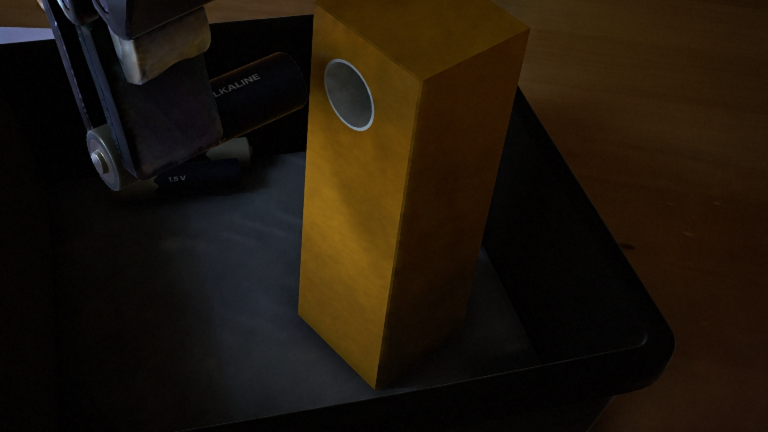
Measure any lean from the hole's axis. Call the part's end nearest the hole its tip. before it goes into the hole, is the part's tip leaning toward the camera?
yes
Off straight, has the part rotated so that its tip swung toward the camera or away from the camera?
Toward the camera
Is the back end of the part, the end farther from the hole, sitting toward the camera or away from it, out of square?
Away from it
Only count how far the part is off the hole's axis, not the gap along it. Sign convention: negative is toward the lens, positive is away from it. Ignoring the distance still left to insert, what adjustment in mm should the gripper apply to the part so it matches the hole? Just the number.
-7.1
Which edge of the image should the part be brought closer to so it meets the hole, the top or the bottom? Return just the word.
bottom
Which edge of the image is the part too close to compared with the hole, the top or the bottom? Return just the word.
top
